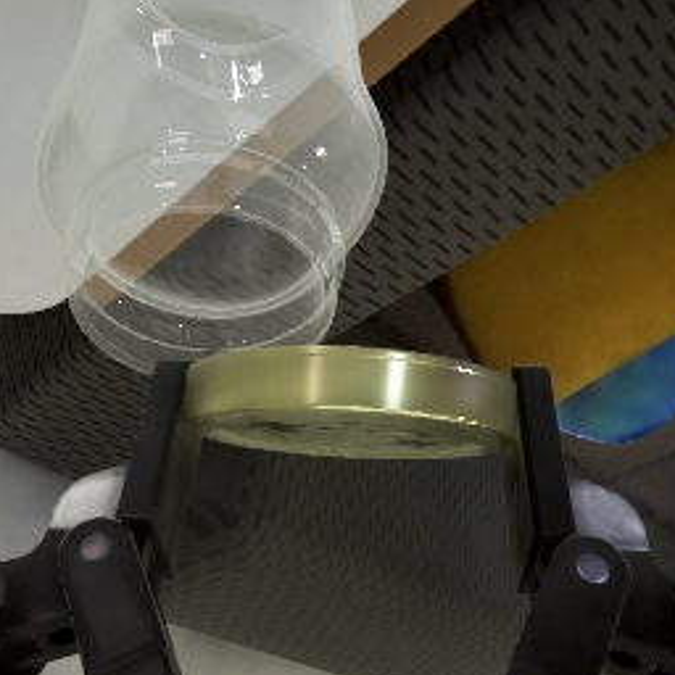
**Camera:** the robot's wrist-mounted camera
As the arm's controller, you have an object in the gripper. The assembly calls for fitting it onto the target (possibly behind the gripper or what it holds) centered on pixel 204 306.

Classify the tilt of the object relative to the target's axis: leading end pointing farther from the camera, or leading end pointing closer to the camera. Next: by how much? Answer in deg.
25° closer

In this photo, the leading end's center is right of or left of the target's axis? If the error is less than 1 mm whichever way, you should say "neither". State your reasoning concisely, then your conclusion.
Leading end at (350, 386), target at (204, 306)
Gap along the axis ≈ 23.0 mm
Pushed straight on, it lands at (343, 302)
Its miss has a component of 139.2 px right
Scale that way ≈ 4.54 px/mm
Offset = 139.2 / 4.54 = 30.7 mm
Final answer: Right

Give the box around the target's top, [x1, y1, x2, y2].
[64, 202, 338, 386]

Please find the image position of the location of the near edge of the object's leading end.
(361, 345)

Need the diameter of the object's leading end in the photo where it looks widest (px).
331

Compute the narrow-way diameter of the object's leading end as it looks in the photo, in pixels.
68

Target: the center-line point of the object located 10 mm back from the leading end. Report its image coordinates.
(348, 435)

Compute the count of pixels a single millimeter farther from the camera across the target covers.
3.1

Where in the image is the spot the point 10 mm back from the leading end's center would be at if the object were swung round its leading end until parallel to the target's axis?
(354, 427)
